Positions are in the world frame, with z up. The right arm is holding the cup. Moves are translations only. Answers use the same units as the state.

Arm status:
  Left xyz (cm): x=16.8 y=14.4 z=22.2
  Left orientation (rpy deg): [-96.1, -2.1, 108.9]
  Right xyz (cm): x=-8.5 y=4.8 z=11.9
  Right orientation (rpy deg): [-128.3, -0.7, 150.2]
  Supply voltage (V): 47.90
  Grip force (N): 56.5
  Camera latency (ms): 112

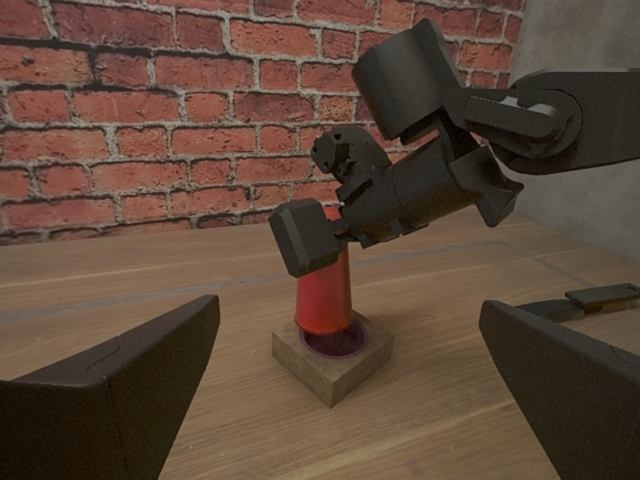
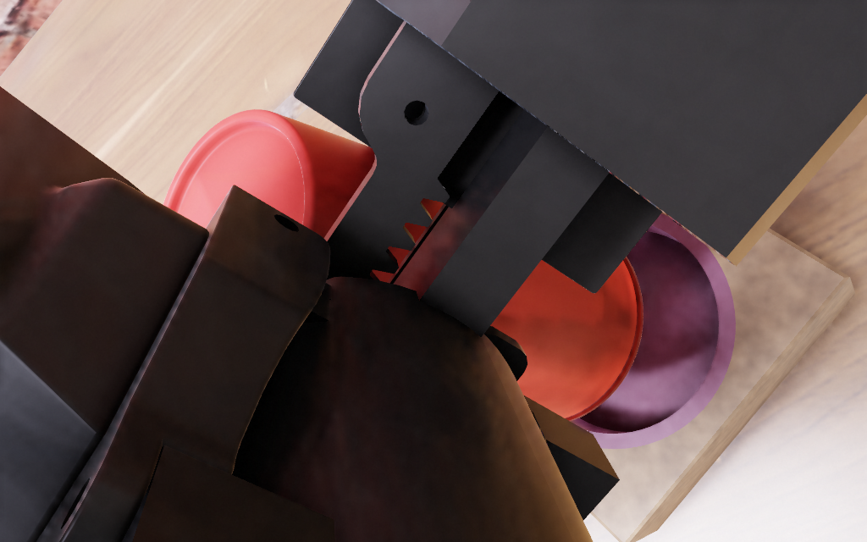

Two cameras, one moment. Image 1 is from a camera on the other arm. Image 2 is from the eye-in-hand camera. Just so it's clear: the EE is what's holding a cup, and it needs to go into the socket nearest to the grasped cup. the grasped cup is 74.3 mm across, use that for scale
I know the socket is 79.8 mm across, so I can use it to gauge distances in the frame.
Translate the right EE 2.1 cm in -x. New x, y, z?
x=-10.6 y=4.8 z=11.9
